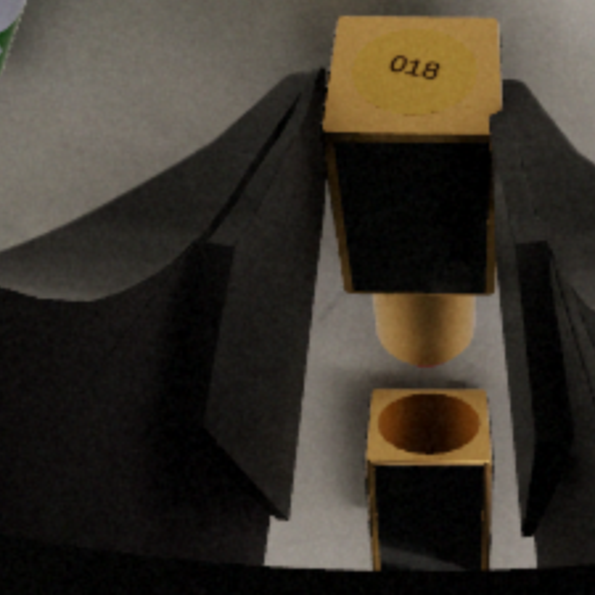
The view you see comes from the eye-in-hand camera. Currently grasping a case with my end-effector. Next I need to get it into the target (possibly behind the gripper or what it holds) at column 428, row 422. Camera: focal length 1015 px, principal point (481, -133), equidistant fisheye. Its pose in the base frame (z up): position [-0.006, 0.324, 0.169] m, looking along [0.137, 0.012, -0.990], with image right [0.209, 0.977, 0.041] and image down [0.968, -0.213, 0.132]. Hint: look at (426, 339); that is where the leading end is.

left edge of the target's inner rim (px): (377, 422)
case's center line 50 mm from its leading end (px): (418, 160)
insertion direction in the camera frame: [-0.01, 0.99, 0.13]
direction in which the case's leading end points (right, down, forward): [-0.02, 0.85, 0.53]
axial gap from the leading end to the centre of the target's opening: 20.4 mm
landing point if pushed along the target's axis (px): (427, 424)
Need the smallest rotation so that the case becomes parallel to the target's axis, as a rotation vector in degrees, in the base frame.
[-5, -24, -1]
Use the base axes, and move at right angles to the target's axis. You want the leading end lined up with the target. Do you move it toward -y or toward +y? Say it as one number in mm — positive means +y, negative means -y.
0.3
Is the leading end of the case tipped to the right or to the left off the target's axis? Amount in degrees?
right, 1.0 degrees
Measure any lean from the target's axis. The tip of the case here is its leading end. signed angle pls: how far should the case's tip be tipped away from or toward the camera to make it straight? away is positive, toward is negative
-24.5°
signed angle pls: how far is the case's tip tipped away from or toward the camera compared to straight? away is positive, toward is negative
+24.5°
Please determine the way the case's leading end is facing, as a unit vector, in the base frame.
[0.89, -0.19, -0.42]
